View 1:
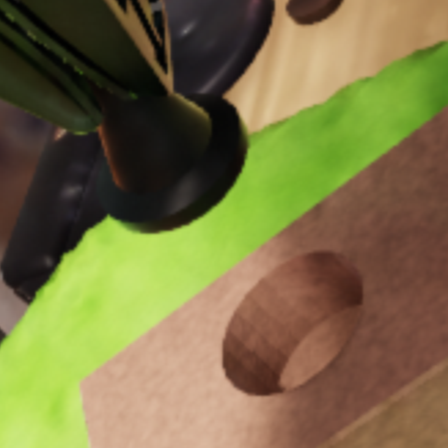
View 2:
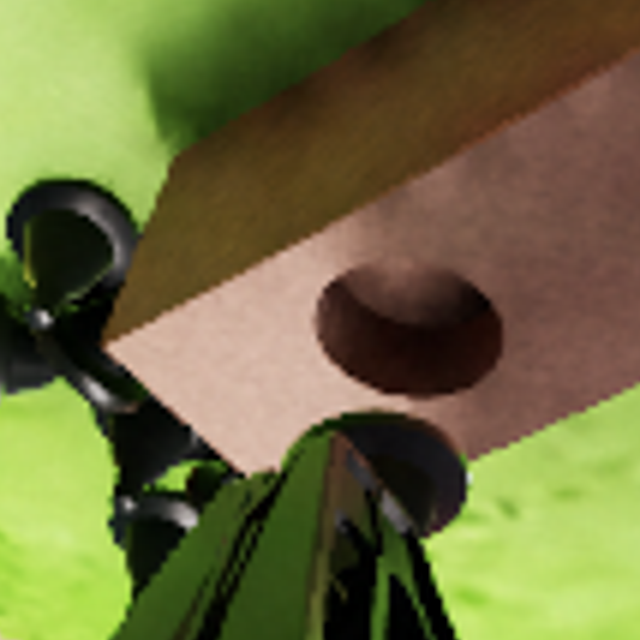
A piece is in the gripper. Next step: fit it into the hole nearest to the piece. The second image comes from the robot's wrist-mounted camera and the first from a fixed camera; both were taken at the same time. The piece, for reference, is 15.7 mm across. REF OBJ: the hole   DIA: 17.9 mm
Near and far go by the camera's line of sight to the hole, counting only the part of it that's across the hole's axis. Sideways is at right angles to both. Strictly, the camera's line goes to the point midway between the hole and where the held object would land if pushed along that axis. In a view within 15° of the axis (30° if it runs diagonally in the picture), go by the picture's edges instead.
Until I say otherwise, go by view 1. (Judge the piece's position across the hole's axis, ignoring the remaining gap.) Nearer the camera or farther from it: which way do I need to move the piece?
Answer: Nearer the camera.
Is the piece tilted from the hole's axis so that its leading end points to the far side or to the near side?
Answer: far side
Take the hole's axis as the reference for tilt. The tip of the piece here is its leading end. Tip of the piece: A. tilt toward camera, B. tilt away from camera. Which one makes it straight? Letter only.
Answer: A
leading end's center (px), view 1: (181, 174)
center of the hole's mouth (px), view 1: (290, 321)
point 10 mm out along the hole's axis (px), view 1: (233, 268)
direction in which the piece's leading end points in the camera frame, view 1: [0.47, 0.55, 0.69]
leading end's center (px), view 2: (374, 466)
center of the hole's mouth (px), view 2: (408, 331)
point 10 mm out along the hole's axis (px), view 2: (391, 407)
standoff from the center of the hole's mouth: 0.0207 m
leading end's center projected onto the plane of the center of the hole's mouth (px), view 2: (410, 303)
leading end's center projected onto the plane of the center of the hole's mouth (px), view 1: (302, 292)
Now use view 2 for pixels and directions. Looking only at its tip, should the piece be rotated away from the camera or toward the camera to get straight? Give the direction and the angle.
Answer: Toward the camera, 2°
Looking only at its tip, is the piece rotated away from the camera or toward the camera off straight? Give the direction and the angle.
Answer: Away from the camera, 2°
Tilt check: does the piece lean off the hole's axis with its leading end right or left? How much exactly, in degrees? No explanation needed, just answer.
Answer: left, 9°
